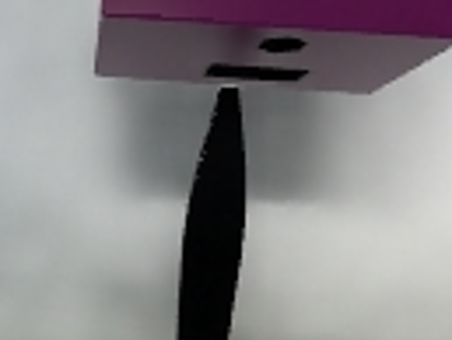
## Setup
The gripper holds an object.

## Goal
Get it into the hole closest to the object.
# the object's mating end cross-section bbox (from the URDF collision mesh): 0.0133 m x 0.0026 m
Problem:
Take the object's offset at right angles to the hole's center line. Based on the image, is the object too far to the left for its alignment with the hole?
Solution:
Yes

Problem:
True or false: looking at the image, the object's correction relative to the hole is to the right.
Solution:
True

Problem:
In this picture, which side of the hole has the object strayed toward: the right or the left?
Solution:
It has strayed toward the left.

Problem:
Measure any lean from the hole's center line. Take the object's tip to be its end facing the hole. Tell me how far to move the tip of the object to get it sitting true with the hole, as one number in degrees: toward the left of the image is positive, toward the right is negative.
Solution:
-3.1°

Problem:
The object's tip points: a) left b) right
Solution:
a
